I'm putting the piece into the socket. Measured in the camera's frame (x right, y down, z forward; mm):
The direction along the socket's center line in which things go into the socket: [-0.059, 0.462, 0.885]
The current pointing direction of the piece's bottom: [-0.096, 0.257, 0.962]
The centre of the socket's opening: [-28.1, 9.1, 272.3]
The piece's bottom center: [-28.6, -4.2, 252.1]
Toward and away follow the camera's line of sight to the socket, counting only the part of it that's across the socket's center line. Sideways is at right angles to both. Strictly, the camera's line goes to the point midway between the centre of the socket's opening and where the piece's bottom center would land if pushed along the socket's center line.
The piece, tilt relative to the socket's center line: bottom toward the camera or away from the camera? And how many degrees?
away, 13 degrees
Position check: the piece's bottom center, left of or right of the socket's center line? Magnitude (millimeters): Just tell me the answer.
left, 2 mm
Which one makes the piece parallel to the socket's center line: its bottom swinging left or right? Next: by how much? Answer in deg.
right, 1 degree
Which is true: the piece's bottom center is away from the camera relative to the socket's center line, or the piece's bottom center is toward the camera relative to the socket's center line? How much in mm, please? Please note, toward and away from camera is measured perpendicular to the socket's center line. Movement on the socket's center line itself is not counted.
away, 3 mm
